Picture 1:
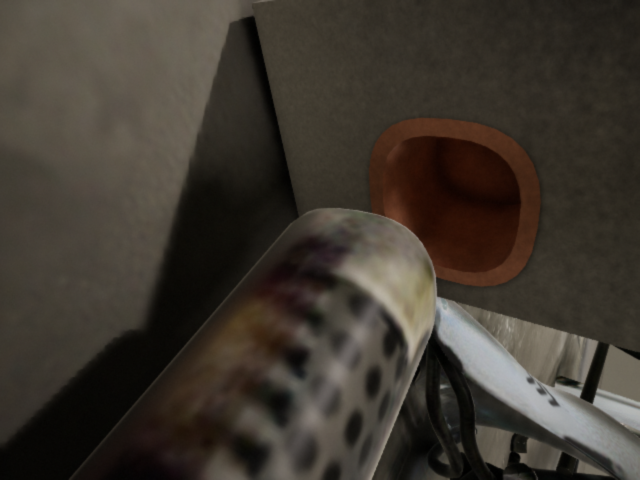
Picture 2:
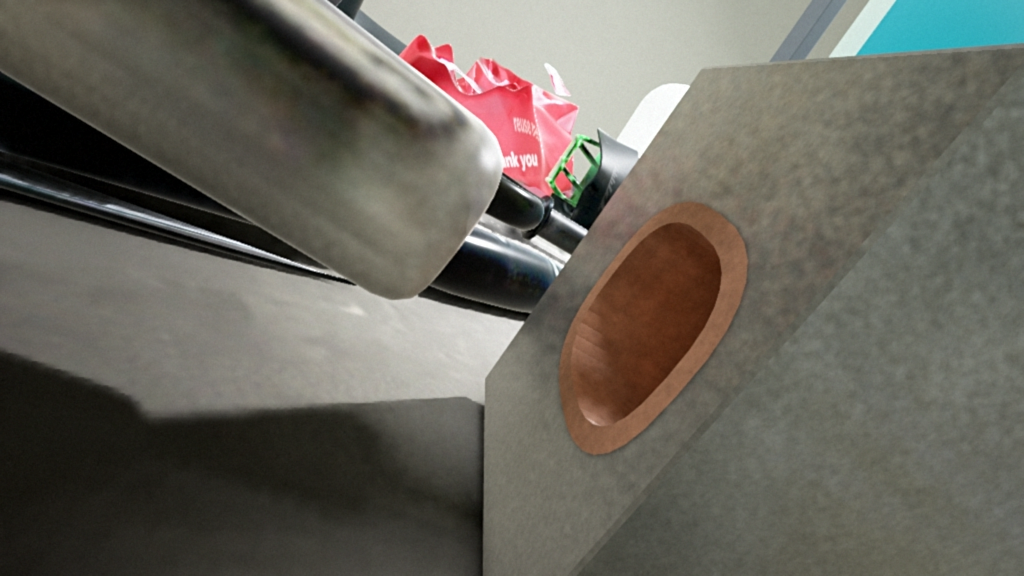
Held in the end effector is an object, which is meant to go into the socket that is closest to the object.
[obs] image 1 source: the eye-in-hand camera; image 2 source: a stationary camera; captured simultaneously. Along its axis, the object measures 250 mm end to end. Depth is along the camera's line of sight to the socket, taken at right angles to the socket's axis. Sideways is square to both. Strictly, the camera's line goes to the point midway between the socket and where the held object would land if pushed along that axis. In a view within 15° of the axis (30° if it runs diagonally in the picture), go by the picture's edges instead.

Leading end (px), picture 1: (369,266)
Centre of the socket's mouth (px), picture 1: (445,208)
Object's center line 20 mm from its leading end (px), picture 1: (323,338)
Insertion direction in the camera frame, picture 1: [0.56, -0.53, 0.64]
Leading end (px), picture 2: (458,226)
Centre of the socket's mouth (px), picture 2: (633,316)
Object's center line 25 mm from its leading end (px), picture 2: (323,132)
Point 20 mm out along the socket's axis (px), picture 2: (536,258)
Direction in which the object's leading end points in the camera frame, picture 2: [0.79, 0.53, 0.31]
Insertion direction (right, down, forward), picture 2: [0.84, 0.48, 0.23]
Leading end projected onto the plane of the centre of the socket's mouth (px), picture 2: (617,319)
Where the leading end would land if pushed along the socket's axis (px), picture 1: (433,191)
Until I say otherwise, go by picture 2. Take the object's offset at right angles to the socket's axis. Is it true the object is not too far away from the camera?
No
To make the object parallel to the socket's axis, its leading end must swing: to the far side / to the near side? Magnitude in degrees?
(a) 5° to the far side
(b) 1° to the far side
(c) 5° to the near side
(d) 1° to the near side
c
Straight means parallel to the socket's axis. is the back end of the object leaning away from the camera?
no
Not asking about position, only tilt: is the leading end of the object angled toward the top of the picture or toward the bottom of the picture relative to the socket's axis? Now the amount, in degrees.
Down, 4°
